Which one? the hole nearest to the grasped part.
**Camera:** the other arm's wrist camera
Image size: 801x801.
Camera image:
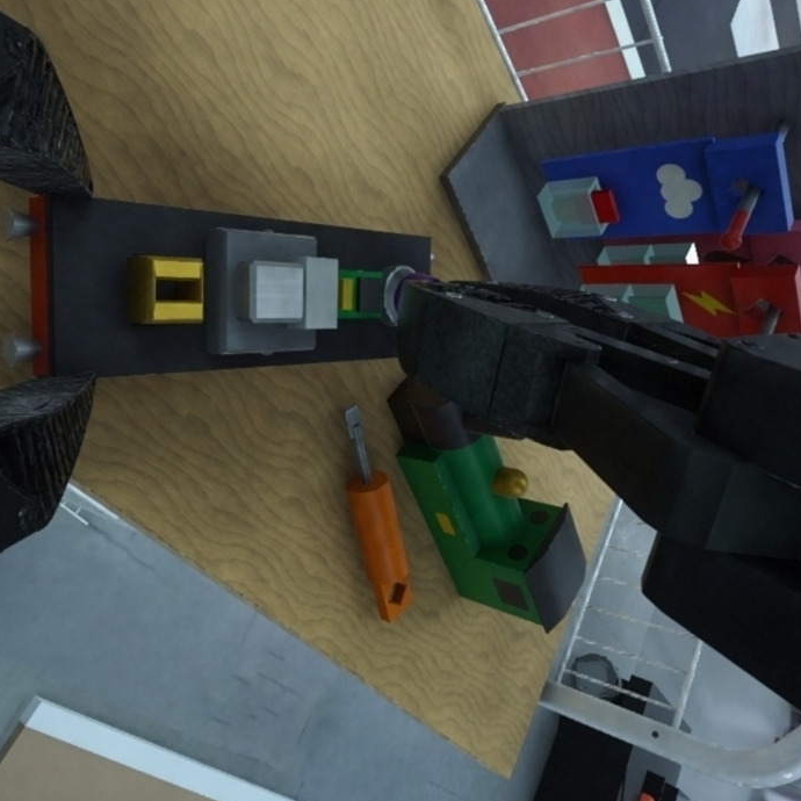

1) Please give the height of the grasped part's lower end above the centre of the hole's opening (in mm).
3.8

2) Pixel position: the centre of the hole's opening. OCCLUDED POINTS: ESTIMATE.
(403, 296)

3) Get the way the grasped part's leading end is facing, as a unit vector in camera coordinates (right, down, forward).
[-0.48, -0.30, 0.82]

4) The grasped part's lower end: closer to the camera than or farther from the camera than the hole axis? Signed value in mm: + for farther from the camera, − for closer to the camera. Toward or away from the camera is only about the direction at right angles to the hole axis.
+0.3

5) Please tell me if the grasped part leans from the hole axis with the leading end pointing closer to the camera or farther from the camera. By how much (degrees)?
14.6 deg farther

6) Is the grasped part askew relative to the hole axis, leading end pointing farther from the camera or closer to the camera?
Farther

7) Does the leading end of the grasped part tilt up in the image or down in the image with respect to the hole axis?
Up

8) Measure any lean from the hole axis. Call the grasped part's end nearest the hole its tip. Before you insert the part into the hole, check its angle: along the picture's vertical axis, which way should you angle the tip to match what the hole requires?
Down

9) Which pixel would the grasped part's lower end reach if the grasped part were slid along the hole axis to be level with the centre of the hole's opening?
(404, 296)

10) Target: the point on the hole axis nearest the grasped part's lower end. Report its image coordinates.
(411, 296)
